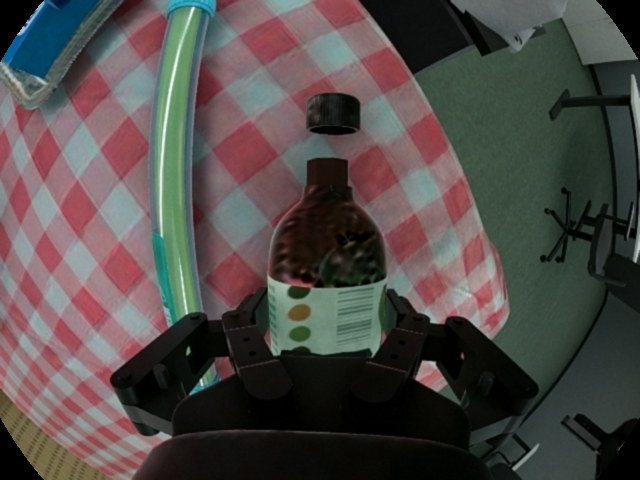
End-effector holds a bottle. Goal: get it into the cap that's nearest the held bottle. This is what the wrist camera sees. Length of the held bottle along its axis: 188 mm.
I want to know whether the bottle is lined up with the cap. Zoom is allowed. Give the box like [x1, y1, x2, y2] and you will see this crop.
[200, 80, 420, 300]
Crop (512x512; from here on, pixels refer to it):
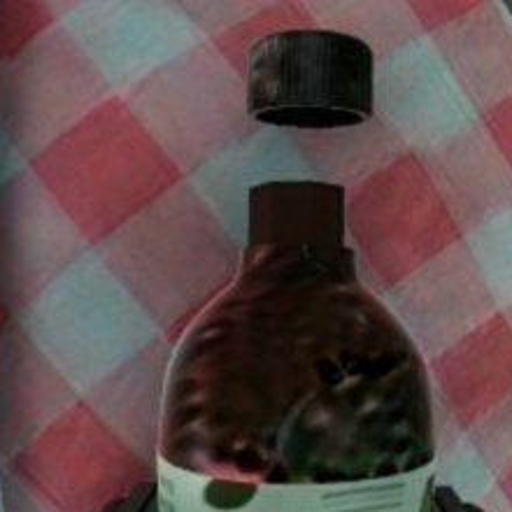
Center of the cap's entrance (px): (309, 117)
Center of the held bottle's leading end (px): (298, 190)
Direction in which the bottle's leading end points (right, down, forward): [0.01, -0.99, -0.10]
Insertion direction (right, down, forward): [0.02, -0.97, -0.24]
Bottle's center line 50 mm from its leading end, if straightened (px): (294, 398)
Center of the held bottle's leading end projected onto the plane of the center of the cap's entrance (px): (299, 121)
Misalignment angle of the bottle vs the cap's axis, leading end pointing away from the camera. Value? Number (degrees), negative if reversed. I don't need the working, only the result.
8
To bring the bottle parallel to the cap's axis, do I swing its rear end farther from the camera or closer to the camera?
Farther
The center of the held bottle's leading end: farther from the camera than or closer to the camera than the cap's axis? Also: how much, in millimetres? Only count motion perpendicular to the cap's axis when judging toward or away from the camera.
Unclear from this view: somewhere between 5.0 mm closer and 8.0 mm farther. I'd look again from closer, or from another side.
